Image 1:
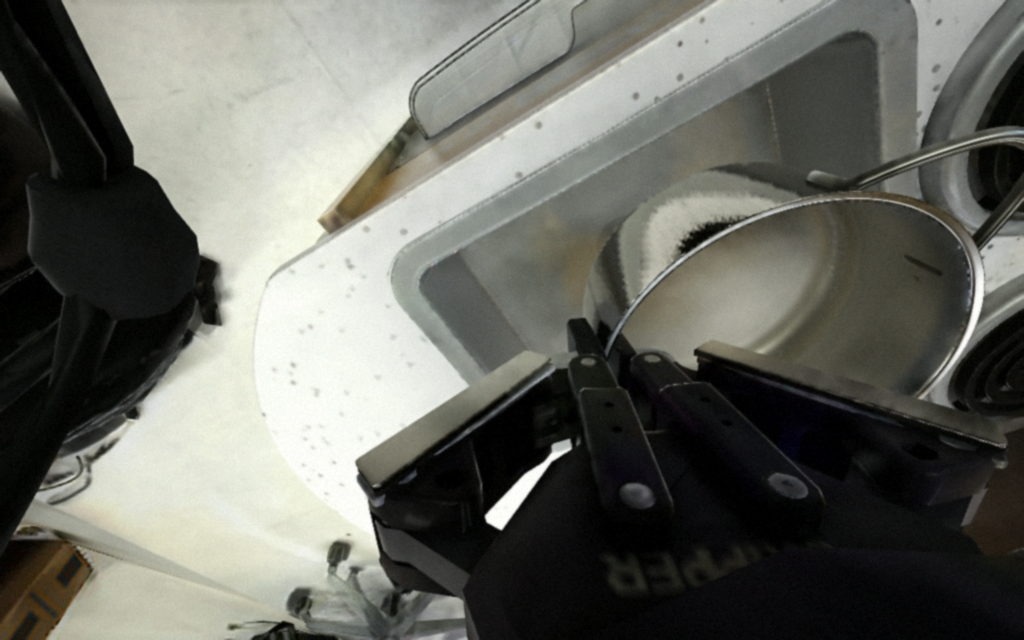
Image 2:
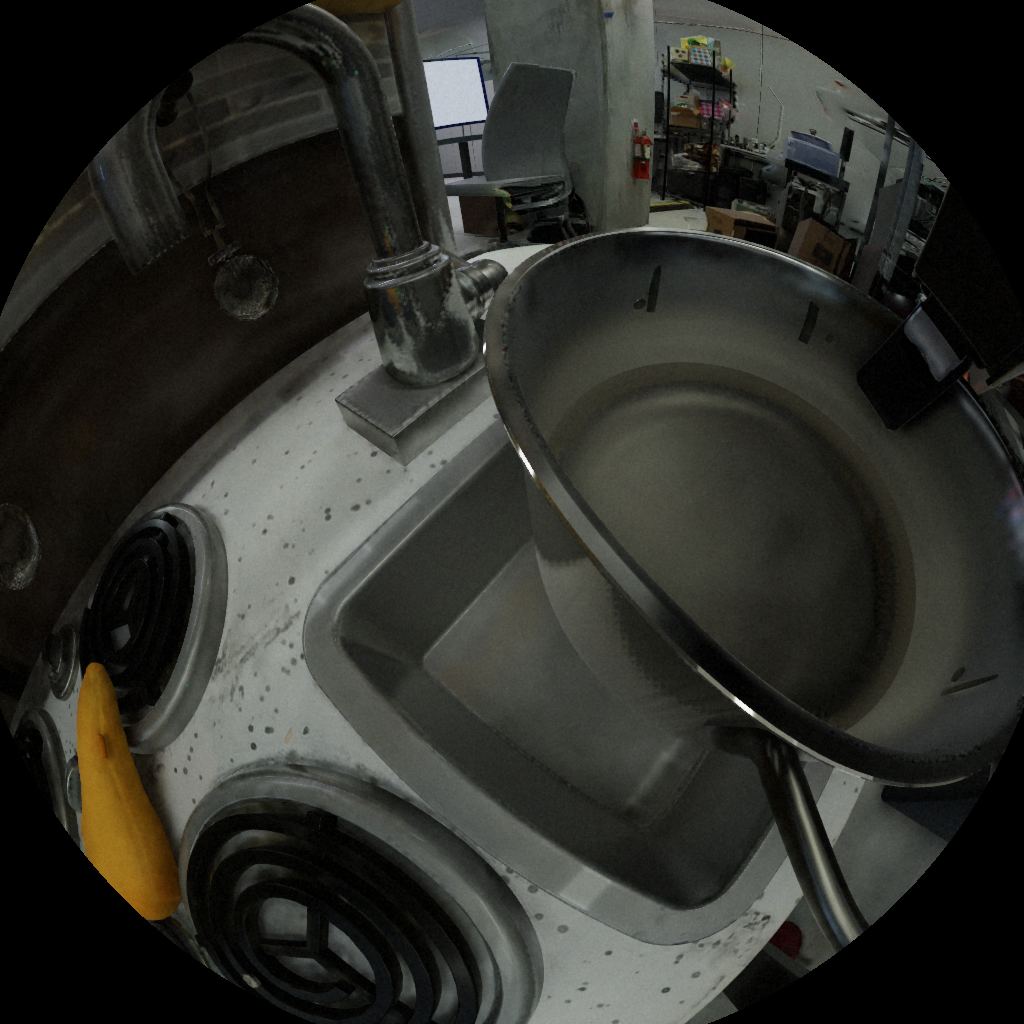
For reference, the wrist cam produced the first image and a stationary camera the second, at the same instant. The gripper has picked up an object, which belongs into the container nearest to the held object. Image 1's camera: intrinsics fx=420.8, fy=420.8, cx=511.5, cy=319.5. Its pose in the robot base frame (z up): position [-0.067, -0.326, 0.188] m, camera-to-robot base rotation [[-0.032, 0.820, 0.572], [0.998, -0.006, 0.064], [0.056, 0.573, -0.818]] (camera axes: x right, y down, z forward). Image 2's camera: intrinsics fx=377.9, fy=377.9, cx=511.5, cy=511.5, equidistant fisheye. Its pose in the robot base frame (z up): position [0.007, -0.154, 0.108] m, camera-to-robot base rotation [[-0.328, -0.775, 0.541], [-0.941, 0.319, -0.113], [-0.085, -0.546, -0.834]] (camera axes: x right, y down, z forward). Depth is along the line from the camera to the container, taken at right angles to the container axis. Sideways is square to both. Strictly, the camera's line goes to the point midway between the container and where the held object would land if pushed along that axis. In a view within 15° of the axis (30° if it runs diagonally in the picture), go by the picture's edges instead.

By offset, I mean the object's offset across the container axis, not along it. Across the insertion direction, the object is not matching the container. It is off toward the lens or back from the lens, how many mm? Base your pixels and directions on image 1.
Toward the lens, 11 mm.
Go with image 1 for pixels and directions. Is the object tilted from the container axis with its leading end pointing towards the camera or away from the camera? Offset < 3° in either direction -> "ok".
ok
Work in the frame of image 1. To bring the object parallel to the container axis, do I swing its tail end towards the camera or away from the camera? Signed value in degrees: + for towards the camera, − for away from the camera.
-1
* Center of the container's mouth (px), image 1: (661, 294)
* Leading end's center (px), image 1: (703, 286)
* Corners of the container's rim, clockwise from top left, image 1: (406, 279), (876, 16), (886, 307), (544, 445)
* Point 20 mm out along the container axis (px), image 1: (674, 314)
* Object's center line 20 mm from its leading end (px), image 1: (722, 309)
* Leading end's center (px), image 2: (740, 534)
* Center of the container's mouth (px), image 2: (692, 521)
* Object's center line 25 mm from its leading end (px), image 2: (781, 481)
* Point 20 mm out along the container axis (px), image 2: (709, 488)
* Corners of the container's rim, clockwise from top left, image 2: (322, 626), (637, 327), (873, 451), (700, 918)
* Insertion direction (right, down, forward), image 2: [0.08, 0.55, 0.83]
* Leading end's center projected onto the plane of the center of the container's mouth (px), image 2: (708, 573)
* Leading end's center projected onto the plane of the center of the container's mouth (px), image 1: (681, 260)
